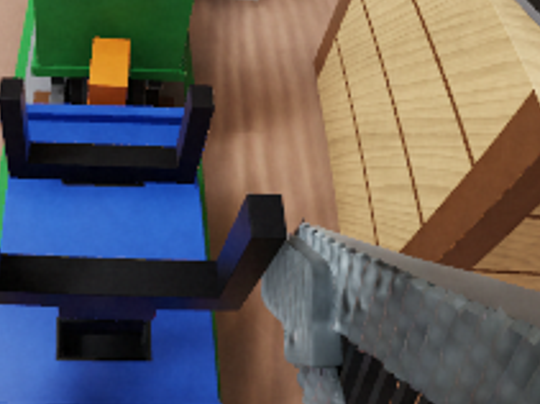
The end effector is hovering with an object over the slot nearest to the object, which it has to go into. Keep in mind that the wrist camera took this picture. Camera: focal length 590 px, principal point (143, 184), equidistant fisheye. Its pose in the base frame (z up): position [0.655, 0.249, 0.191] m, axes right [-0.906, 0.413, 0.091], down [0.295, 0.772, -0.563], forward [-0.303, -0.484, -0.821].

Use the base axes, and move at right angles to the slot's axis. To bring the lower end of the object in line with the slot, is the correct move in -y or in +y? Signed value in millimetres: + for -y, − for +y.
0.1
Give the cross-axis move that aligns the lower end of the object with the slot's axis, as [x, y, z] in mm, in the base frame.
[-0.1, -0.1, 0.0]
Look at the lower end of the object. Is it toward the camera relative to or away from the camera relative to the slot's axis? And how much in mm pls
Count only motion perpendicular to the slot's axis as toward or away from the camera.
toward, 0.1 mm
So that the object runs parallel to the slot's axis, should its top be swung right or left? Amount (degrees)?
right, 1°
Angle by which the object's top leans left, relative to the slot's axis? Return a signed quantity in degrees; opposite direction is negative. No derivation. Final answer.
1
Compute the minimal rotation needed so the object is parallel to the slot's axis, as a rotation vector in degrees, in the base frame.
[2, -2, 0]
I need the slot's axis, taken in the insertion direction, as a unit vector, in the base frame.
[0.00, 0.00, -1.00]
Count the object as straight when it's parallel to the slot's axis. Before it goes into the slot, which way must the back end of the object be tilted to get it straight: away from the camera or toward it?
The back end must be tilted 3° away from the camera.
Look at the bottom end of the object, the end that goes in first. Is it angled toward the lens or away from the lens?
away
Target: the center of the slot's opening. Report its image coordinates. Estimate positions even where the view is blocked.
(103, 338)
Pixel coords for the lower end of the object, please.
(106, 305)
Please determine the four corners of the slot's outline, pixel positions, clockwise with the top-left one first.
(60, 320), (146, 321), (147, 357), (59, 356)
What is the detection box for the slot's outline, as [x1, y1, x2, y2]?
[59, 320, 147, 357]
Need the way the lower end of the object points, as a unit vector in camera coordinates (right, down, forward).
[-0.08, 0.52, 0.85]
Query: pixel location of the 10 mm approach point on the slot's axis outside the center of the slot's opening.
(105, 325)
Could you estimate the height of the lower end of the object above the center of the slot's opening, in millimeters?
22.2 mm
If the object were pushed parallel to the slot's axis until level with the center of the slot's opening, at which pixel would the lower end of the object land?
(103, 339)
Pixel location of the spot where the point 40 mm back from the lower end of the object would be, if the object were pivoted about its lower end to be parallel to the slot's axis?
(116, 208)
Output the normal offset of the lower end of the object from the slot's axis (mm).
0.1 mm
